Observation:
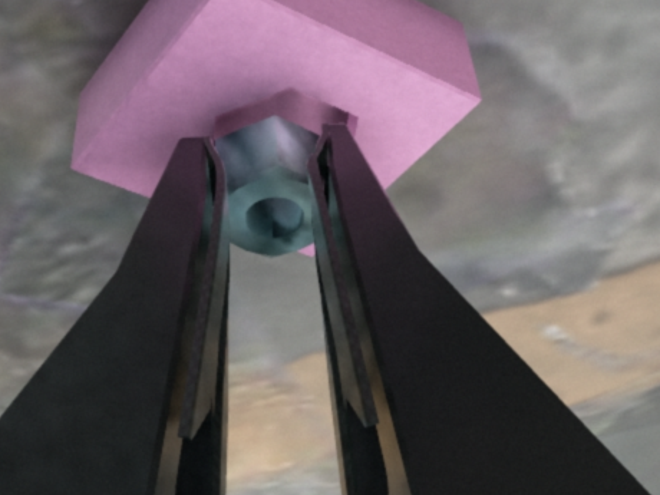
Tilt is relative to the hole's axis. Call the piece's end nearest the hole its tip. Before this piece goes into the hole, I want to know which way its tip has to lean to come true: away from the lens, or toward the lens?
Toward the lens

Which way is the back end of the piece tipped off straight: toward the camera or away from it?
The back end is tipped toward the camera.

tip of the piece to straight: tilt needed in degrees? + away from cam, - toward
-4.0°

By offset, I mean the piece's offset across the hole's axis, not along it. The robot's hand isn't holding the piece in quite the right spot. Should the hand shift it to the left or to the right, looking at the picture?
It should shift it to the right.

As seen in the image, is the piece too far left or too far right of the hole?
Too far left
